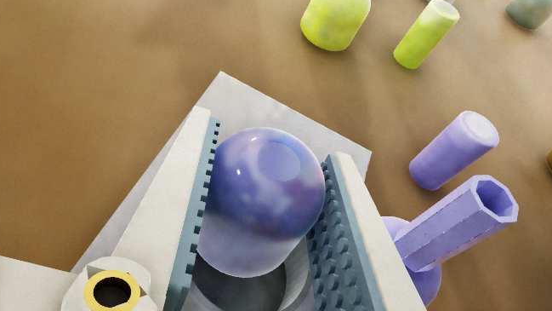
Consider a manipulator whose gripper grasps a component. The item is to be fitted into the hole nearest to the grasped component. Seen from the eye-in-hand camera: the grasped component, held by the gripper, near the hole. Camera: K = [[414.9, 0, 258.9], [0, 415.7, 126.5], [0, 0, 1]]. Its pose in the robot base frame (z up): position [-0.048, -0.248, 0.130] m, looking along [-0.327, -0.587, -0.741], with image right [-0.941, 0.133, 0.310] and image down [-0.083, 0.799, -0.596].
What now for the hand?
Shift the component 3.3 mm right and 5.4 mm toward the bottom of the picture. Then slide it straight in.
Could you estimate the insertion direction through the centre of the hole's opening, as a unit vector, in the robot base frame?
[0.00, 0.00, -1.00]
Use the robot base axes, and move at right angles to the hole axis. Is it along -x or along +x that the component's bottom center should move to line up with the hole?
-x
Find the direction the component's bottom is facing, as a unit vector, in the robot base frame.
[-0.01, 0.01, -1.00]
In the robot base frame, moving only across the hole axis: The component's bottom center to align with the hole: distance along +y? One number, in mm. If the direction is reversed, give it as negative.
5.8
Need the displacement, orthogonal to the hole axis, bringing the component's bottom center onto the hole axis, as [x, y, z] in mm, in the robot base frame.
[-2.5, 5.8, 0.0]
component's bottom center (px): (240, 225)
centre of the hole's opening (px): (249, 248)
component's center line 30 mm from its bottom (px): (275, 167)
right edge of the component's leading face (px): (290, 232)
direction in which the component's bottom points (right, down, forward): [-0.30, 0.61, 0.74]
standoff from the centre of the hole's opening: 2.1 mm
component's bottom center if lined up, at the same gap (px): (251, 245)
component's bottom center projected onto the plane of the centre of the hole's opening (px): (238, 228)
